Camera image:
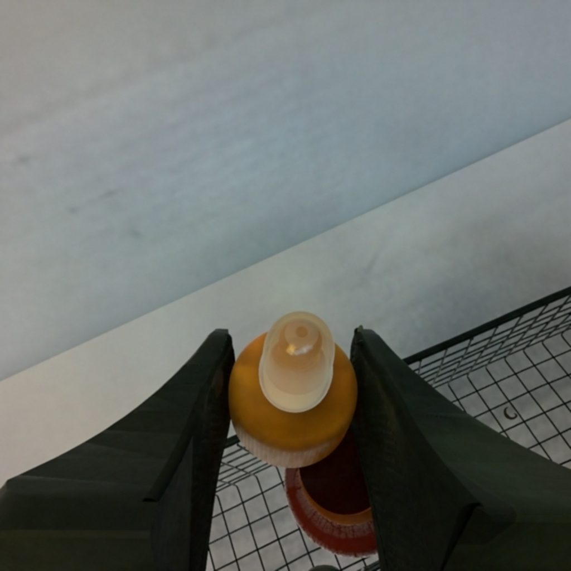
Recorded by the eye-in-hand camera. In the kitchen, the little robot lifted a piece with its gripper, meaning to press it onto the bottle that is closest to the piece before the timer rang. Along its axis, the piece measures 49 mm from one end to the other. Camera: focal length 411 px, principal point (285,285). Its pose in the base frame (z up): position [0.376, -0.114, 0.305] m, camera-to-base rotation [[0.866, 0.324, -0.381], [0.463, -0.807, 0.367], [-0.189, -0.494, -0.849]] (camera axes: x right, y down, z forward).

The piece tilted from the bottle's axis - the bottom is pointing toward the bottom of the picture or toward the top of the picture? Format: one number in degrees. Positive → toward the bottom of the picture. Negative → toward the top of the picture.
1
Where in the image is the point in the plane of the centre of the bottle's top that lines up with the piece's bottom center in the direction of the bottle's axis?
(297,413)
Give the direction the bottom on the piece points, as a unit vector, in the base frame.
[-0.17, -0.12, -0.98]
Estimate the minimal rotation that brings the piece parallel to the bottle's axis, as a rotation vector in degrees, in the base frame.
[7, -10, 0]
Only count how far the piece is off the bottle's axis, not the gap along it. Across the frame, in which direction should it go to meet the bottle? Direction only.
right
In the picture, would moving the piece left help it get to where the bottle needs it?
No
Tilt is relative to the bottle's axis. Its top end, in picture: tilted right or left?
right
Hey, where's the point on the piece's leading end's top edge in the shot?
(290,346)
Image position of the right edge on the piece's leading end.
(350,403)
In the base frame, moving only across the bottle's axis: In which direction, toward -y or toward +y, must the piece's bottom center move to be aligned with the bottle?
-y
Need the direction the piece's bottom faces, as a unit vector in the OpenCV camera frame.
[-0.02, 0.52, 0.85]
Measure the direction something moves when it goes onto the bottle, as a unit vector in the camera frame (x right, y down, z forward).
[0.19, 0.49, 0.85]
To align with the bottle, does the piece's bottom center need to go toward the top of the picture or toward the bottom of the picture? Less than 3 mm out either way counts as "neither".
down
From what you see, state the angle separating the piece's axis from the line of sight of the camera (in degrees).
16 deg
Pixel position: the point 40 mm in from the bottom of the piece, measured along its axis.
(296,342)
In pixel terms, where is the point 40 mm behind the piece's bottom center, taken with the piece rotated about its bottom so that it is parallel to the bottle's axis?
(252,349)
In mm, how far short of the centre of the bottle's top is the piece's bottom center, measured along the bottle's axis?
Unclear from nearly end-on: roughly 10 to 23 mm. A look from the side would settle it.
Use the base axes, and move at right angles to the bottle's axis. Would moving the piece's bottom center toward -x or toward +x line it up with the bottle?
+x
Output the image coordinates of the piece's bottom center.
(290,402)
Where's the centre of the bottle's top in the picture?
(343,463)
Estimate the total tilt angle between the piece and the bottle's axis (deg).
12 deg
